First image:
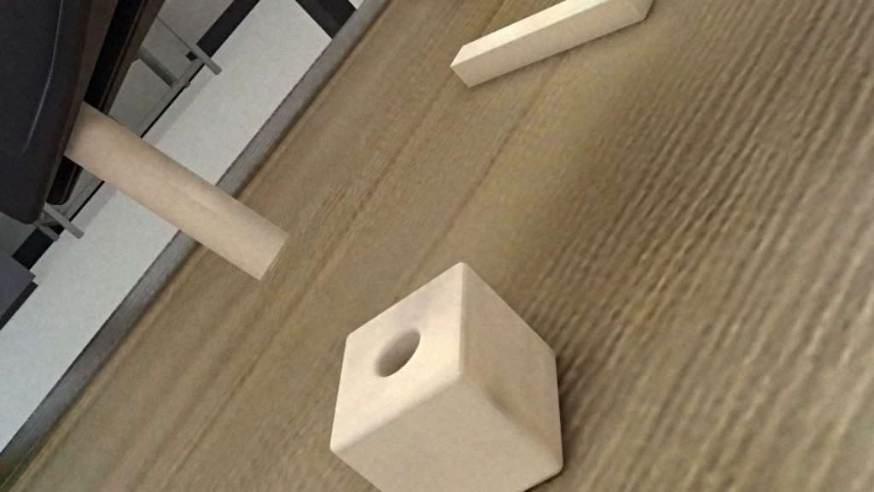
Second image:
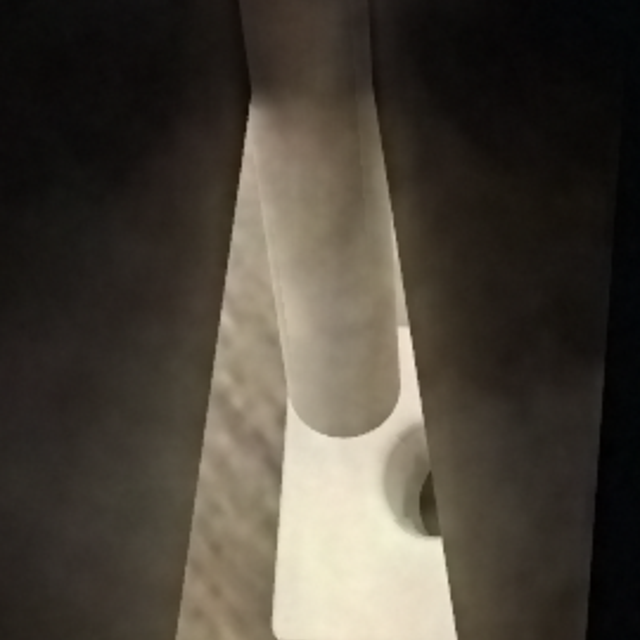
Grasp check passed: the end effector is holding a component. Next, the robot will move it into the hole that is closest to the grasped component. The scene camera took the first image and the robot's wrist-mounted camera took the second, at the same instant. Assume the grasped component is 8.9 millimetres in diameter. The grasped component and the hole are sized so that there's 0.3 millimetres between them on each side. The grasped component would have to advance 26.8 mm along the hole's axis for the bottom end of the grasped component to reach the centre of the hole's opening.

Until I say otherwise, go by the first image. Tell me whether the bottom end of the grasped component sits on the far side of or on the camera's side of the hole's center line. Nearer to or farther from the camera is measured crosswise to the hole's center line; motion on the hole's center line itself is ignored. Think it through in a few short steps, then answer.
The first image: leading end at [277, 259], hole at [395, 350]
The second image: leading end at [344, 387], hole at [431, 478]
Let g be the gap along the axis, d the offset away from the first image's camera, and s the offset downward in the first image
s ≈ 1.8 mm
In the first image it looks 24.2 mm out along the axis: 0.89 g + 0.46 d = 24.2
In the second image it looks -1.5 mm across the axis (down is positive): -0.91 d - 0.41 s = -1.5
Solving: g = 26.8 mm, d = 0.8 mm
So: far side
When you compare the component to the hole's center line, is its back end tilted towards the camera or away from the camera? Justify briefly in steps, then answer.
If it were straight, the component would be seen about 71° from end-on
It's seen about 92° from end-on
Its back end leans 92 - 71 = 21° away from the camera, so its leading end points towards the camera
So: away
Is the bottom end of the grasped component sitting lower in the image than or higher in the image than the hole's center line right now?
lower
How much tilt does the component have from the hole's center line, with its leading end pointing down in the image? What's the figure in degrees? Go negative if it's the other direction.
-9
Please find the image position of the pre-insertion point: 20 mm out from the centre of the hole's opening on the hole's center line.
[315, 278]
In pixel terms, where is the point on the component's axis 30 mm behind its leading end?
[117, 156]
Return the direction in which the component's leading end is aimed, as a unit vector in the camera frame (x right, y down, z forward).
[0.83, 0.55, 0.09]
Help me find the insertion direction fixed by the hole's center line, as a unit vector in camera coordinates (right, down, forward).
[0.64, 0.64, 0.43]
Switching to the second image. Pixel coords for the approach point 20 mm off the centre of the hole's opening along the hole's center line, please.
[370, 432]
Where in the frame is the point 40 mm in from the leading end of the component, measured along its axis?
[308, 27]
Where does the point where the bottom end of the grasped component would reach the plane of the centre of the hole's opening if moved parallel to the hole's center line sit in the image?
[429, 455]
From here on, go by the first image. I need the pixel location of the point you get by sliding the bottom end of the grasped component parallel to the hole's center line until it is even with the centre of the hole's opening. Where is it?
[387, 357]
